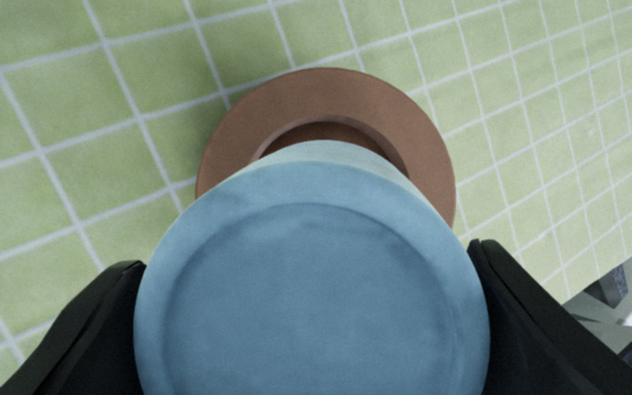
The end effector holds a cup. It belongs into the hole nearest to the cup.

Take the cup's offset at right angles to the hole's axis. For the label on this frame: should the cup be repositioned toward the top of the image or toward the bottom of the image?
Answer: Top
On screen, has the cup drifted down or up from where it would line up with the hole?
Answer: Down
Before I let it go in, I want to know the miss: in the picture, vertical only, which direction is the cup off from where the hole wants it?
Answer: Down
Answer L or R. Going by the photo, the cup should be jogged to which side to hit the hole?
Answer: R
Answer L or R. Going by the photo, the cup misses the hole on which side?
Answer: L
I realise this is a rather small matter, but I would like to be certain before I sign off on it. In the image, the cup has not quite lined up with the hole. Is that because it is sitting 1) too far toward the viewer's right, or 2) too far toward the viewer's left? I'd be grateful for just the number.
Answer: 2
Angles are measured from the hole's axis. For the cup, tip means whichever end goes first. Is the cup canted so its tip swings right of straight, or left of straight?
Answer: Right
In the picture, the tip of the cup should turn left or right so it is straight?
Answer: left
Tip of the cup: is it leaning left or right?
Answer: Right.
